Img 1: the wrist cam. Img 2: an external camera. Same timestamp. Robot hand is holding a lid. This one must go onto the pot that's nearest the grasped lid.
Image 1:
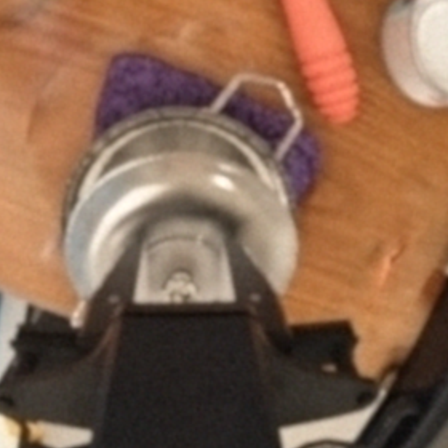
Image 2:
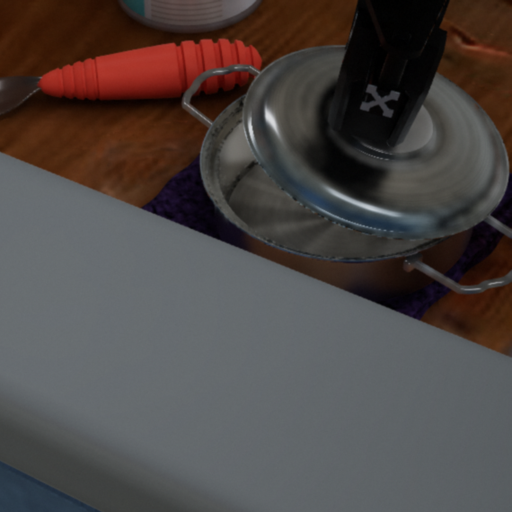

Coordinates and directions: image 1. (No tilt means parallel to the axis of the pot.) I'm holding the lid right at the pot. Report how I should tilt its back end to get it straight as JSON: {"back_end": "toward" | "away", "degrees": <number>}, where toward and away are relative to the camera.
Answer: {"back_end": "toward", "degrees": 14}
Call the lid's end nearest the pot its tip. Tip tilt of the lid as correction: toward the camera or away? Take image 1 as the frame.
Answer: As correction, the tip should be tilted 14° away from the camera.
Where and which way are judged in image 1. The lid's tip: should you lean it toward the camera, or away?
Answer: away
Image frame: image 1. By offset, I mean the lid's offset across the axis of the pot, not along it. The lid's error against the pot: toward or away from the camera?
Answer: Away
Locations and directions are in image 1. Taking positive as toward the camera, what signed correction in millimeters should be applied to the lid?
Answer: +9 mm
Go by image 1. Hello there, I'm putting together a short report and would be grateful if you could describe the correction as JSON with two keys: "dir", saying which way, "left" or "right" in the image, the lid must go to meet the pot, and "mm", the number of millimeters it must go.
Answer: {"dir": "left", "mm": 1}
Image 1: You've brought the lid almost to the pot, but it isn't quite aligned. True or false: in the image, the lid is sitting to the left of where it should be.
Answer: False
